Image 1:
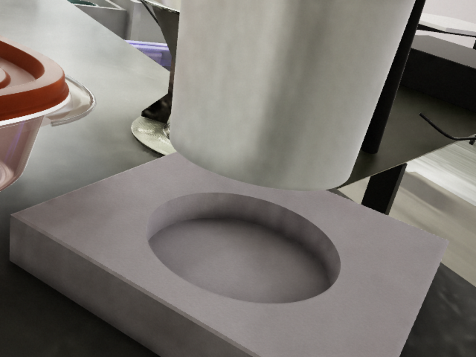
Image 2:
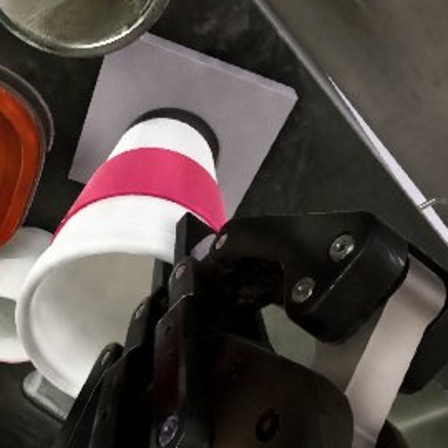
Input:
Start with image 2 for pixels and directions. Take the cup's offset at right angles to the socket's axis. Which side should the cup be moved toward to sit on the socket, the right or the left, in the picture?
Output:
right
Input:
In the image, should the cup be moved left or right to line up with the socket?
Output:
Right
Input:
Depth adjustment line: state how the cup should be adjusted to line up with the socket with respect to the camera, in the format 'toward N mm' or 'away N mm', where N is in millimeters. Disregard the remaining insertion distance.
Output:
away 8.1 mm
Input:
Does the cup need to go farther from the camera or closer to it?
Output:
Farther from the camera, by 8.1 mm.
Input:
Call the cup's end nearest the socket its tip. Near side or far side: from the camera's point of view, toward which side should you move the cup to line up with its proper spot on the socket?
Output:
Far side
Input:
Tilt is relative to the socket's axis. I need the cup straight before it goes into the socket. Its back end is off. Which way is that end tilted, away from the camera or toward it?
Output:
Toward the camera.
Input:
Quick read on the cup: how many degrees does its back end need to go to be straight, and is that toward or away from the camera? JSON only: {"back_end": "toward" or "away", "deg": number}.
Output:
{"back_end": "away", "deg": 4}
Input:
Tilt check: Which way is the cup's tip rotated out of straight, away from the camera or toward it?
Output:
The tip is rotated 4° away from the camera.
